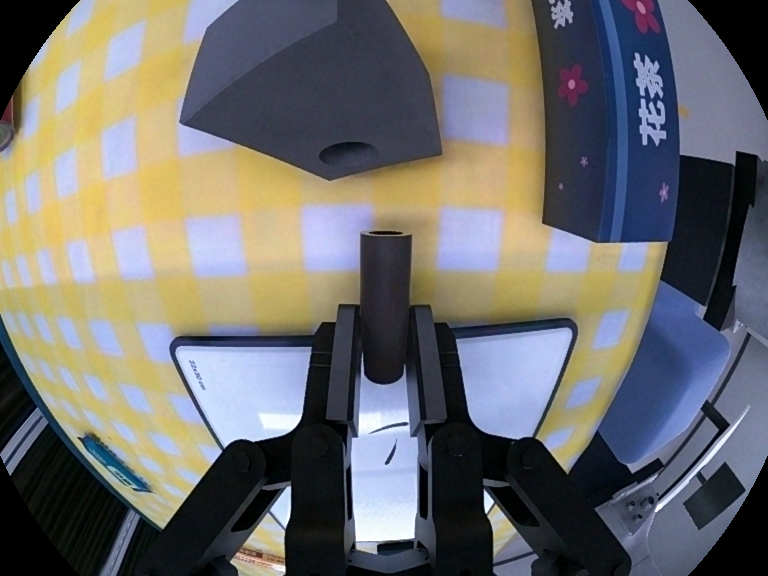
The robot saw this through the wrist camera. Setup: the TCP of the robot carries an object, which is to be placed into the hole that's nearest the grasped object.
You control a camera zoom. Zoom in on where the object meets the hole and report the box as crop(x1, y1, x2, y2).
crop(200, 40, 610, 450)
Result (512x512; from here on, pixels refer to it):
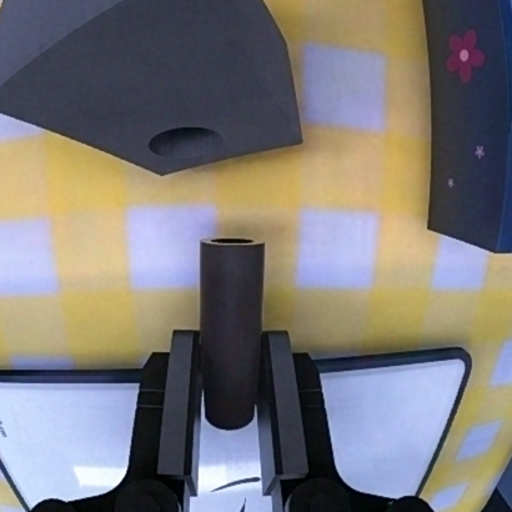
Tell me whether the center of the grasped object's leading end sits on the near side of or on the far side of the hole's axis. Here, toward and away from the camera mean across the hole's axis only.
far side
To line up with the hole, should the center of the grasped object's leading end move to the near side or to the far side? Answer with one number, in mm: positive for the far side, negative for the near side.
-9.0
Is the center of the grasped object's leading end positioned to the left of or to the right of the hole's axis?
right
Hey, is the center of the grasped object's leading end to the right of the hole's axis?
yes
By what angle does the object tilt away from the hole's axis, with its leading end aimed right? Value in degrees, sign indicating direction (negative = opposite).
4
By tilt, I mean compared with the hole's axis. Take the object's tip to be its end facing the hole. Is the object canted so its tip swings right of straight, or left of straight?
Right
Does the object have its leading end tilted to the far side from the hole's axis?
no
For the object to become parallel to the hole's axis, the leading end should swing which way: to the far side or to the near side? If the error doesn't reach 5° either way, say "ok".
far side
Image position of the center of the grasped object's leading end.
[232, 239]
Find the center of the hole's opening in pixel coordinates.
[185, 143]
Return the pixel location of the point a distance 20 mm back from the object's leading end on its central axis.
[231, 321]
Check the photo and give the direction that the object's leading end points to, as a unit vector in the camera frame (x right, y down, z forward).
[0.01, -0.96, -0.27]
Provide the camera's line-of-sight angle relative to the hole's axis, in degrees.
65
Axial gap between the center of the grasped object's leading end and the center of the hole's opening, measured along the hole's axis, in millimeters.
20.8 mm
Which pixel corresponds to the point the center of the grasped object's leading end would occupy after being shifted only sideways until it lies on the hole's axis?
[190, 234]
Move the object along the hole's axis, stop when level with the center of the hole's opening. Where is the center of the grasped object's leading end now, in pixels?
[226, 156]
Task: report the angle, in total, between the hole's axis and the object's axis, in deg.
15
